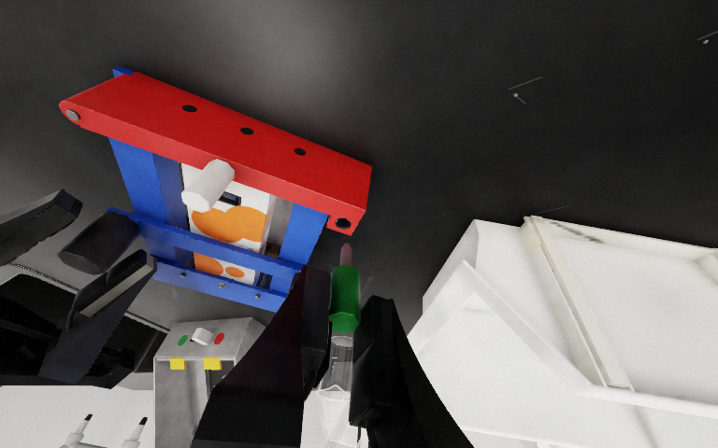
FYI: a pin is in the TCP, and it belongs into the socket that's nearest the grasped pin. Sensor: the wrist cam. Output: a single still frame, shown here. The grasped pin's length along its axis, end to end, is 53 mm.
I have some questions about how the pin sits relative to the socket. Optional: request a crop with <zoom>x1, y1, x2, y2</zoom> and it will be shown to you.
<zoom>280, 190, 400, 310</zoom>
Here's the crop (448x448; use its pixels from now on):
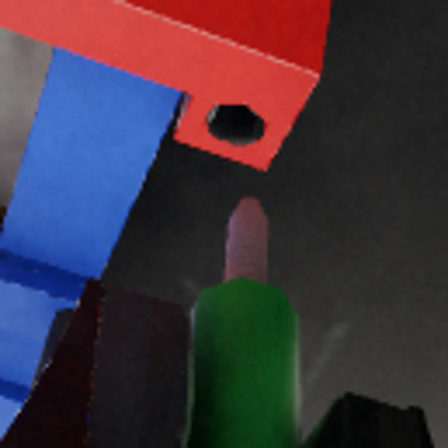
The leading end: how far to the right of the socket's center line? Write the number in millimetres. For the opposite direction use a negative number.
4.7
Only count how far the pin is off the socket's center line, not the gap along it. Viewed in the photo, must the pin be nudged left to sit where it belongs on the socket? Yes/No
Yes
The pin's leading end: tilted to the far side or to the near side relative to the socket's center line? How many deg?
Far side, 13 deg
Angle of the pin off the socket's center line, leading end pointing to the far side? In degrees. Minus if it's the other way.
13
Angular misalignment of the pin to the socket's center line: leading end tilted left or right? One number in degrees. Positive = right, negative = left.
-5
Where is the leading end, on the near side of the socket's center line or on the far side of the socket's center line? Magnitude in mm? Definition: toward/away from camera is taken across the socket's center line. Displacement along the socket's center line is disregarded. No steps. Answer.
Far side, 7.7 mm
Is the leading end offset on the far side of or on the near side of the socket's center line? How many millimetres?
Far side, 7.7 mm
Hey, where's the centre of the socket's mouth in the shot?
[234, 125]
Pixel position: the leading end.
[249, 203]
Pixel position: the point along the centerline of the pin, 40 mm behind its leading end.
[238, 408]
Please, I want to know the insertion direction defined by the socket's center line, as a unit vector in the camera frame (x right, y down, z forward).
[0.12, -0.72, 0.69]
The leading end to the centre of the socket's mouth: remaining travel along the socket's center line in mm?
8.4 mm
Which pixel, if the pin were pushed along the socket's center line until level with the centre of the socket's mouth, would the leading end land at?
[257, 163]
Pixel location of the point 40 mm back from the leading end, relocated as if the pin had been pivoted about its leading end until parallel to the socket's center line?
[203, 445]
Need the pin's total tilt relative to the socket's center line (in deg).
14 deg
